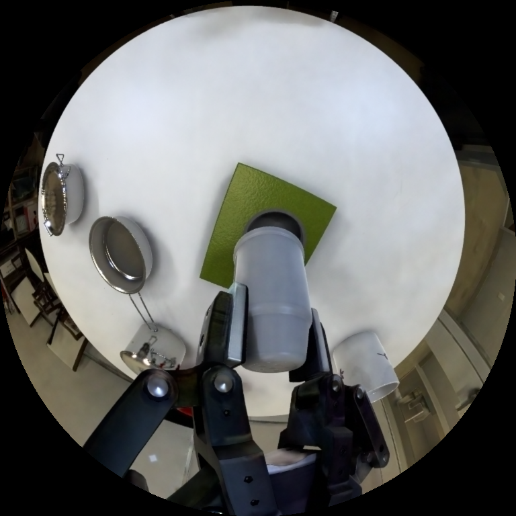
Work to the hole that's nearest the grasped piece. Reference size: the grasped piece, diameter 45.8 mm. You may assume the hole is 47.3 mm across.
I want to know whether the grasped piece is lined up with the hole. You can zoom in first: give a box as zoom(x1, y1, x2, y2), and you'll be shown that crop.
zoom(130, 140, 390, 400)
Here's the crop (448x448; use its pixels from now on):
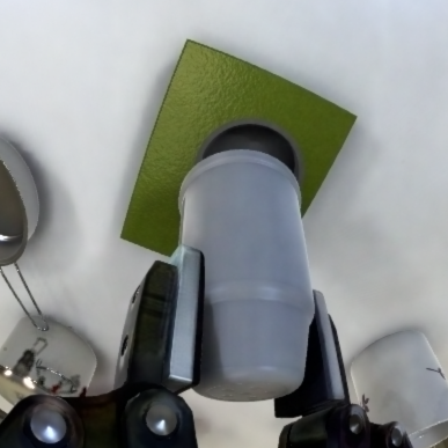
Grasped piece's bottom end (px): [239, 199]
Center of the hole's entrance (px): [249, 173]
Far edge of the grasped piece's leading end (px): [243, 239]
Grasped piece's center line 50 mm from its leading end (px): [244, 319]
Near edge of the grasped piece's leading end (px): [234, 148]
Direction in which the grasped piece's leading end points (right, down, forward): [0.01, -0.66, 0.75]
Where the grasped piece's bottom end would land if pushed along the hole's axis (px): [238, 172]

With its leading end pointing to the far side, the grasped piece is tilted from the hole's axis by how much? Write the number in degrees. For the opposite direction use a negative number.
-16

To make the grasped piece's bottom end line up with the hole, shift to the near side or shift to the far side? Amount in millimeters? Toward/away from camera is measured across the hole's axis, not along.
Far side, 0.6 mm

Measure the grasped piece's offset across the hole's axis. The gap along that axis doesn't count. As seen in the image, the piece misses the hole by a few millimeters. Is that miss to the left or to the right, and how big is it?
To the left, 5.1 mm

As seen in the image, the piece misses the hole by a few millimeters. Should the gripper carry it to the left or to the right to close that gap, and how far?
To the right, 5.1 mm
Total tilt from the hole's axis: 16 degrees
